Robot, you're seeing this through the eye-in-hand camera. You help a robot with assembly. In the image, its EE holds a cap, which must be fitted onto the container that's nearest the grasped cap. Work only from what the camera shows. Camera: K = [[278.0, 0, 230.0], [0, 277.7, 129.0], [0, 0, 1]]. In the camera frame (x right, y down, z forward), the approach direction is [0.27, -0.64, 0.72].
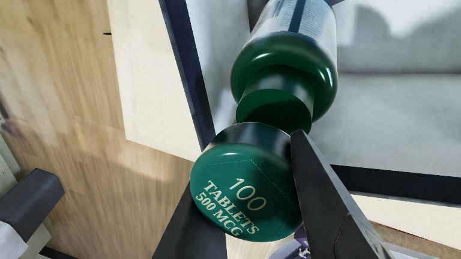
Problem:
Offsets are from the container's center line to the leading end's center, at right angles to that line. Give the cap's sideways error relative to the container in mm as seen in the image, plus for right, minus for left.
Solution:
-1.2 mm

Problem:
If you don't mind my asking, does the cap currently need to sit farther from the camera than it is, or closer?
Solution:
closer

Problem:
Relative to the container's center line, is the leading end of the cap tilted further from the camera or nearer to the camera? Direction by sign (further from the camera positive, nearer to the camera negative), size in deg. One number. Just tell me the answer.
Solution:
12

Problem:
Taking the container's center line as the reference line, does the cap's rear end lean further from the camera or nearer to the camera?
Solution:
Nearer

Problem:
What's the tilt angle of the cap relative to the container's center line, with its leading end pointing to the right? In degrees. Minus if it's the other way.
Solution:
4

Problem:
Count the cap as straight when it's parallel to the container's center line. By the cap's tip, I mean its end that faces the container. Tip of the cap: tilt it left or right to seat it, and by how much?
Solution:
Left by 4°
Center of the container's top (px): (272, 121)
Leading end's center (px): (256, 168)
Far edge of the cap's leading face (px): (246, 205)
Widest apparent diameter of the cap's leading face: 107 px
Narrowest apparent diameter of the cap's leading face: 85 px
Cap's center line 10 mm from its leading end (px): (249, 185)
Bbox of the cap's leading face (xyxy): [207, 121, 311, 209]
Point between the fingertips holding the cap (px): (247, 159)
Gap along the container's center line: 2.02 cm
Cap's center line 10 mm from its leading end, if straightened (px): (250, 190)
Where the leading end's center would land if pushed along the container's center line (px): (265, 134)
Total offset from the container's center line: 0.78 cm
